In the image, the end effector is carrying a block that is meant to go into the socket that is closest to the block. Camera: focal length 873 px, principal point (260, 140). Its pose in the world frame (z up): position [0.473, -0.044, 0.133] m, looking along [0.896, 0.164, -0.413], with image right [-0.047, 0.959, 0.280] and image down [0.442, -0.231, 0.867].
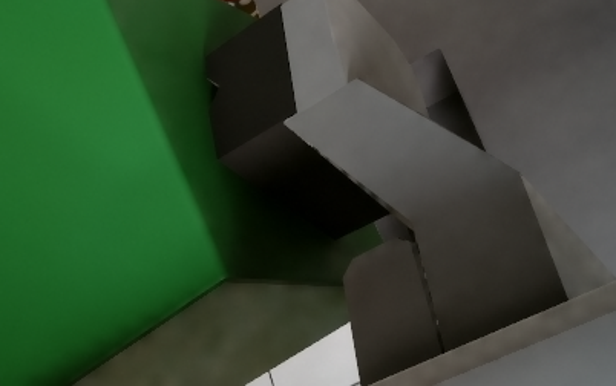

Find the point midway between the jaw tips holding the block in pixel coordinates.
(166, 128)
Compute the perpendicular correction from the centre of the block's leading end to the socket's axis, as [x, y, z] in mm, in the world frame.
[-1.5, 1.9, -14.7]
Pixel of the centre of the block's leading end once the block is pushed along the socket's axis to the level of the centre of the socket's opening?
(432, 249)
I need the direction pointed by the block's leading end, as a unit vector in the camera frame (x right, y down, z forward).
[0.52, 0.16, 0.84]
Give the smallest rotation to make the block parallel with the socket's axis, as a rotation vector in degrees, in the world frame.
[2, -3, 1]
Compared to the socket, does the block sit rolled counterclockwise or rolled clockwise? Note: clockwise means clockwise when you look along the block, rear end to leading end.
Counterclockwise
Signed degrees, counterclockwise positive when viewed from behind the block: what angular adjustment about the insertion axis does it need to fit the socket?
-7
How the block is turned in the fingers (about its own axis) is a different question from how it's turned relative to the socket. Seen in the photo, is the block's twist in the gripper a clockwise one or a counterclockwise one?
It's a counterclockwise twist.
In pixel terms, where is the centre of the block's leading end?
(252, 202)
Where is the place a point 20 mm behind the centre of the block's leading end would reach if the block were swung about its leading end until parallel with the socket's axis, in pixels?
(147, 174)
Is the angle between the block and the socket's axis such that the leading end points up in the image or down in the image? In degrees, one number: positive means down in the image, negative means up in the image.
-2
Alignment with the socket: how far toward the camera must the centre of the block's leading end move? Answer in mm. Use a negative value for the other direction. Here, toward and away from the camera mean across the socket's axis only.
-8.3
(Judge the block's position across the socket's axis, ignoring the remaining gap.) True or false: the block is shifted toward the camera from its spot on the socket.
True
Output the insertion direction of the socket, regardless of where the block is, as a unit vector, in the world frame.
[0.79, 0.62, 0.00]
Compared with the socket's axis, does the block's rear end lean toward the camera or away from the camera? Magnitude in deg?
3 degrees toward
